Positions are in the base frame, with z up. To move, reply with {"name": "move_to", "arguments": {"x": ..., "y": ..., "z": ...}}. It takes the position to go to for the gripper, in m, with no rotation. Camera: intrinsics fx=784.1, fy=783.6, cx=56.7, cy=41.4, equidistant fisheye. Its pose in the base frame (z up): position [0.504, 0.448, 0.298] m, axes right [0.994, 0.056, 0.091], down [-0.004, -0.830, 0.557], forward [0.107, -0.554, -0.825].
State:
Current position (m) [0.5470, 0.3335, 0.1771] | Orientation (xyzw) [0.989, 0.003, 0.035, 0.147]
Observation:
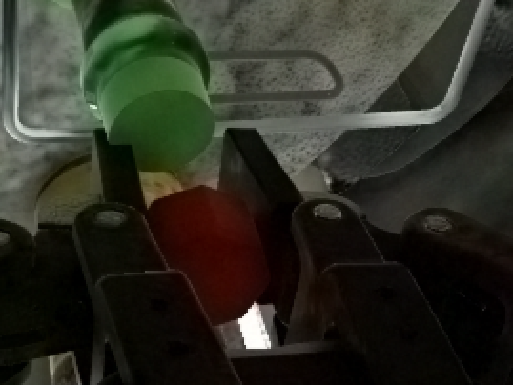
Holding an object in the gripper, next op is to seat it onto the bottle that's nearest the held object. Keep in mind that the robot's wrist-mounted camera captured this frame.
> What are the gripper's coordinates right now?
[0.5470, 0.3335, 0.1771]
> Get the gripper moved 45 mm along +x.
{"name": "move_to", "arguments": {"x": 0.5920, "y": 0.3335, "z": 0.1771}}
